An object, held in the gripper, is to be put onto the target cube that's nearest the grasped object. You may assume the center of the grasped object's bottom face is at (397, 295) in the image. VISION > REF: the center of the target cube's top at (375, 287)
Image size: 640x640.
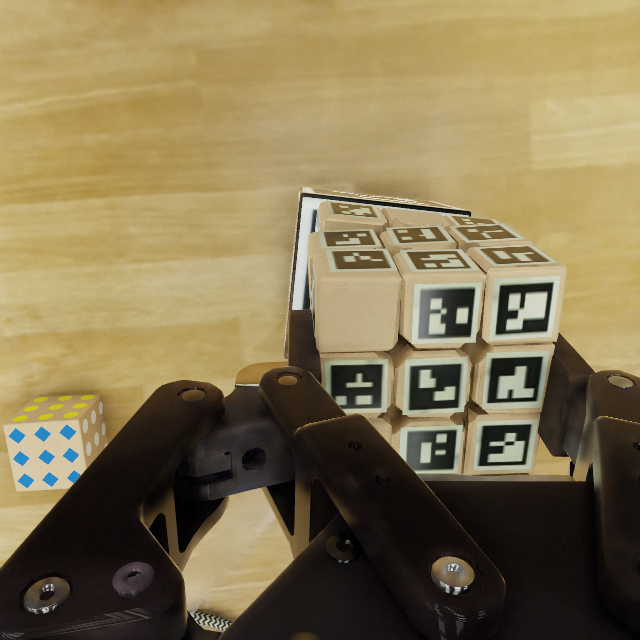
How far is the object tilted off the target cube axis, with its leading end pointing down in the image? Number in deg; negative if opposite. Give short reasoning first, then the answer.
Leading end at (397, 295)
50 mm back along its center line: (425, 373)
If it were straight, that would be at (430, 338)
The difference has a component of 35.9 px down in the image
At about 3.93 px/mm, that's 35.9 / 3.93 = 9.1 mm
Its back end leans asin(9.1 / 50) = 10° that way, so its leading end points up in the image
Answer: -10

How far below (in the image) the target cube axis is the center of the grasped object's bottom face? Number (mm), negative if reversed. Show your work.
Leading end at (397, 295), target cube at (375, 287)
Gap along the axis ≈ 8.6 mm
Pushed straight on, it lands at (393, 289)
Its miss has a component of 2.5 px down in the image
Scale that way ≈ 2.94 px/mm
Offset = 2.5 / 2.94 = 0.9 mm
Answer: 0.9

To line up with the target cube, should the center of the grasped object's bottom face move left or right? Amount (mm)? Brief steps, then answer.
Leading end at (397, 295), target cube at (375, 287)
Gap along the axis ≈ 8.6 mm
Pushed straight on, it lands at (393, 289)
Its miss has a component of 17.7 px right
Scale that way ≈ 2.98 px/mm
Offset = 17.7 / 2.98 = 5.9 mm
Answer: Left, 5.9 mm

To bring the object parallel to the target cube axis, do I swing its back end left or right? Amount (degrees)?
Right, 1°

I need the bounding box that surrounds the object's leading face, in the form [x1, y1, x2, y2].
[300, 198, 505, 378]

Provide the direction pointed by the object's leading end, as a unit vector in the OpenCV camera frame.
[-0.02, -0.42, 0.91]
